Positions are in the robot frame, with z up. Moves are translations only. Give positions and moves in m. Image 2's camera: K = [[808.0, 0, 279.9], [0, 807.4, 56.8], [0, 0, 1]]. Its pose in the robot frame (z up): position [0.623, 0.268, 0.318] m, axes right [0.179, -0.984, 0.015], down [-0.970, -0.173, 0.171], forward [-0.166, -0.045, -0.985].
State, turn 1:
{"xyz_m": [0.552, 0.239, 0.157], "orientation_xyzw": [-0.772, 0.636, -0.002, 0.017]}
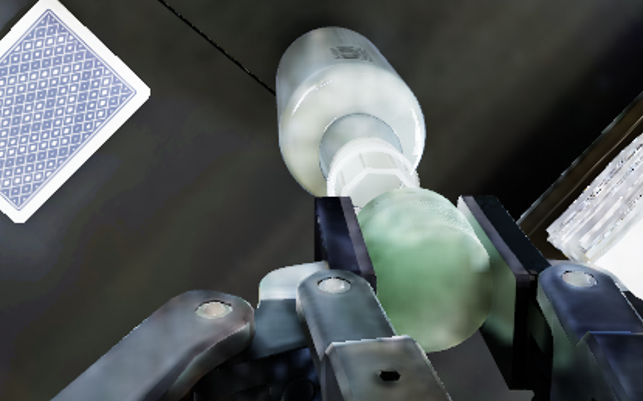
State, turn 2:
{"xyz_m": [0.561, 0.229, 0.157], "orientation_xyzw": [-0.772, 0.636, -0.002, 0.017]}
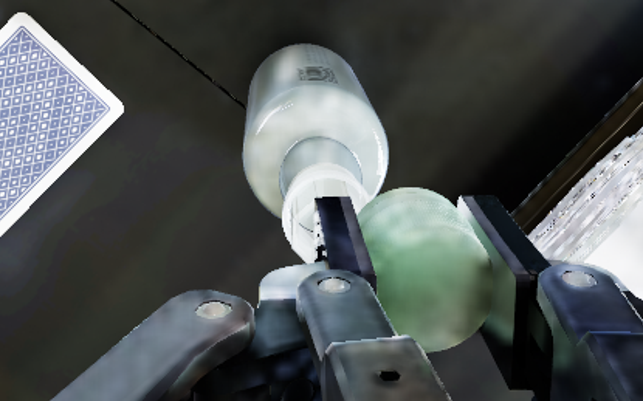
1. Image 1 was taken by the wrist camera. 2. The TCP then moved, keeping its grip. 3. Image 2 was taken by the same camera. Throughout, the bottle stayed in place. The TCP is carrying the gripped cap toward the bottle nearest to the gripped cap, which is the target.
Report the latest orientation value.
[-0.772, 0.636, -0.002, 0.017]
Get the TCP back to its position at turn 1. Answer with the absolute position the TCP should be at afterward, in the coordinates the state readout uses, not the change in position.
[0.552, 0.239, 0.157]
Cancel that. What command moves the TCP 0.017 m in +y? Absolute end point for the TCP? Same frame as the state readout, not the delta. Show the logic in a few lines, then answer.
Now at [0.561, 0.229, 0.157]
Move by [0.000, 0.017, 0.000]
x: 0.561 + 0.000 = 0.561
y: 0.229 + 0.017 = 0.246
z: 0.157 + 0.000 = 0.157
So: [0.561, 0.246, 0.157]
